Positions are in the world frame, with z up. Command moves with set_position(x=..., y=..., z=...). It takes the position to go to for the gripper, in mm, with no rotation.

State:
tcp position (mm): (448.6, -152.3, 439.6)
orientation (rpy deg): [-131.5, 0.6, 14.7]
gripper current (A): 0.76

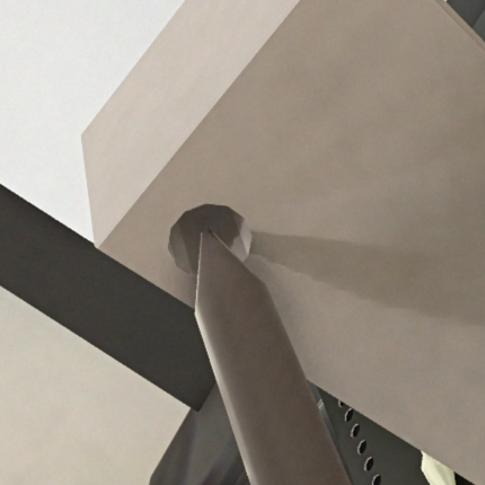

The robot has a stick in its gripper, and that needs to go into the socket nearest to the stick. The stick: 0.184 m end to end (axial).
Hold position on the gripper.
set_position(x=448.6, y=-152.3, z=439.6)
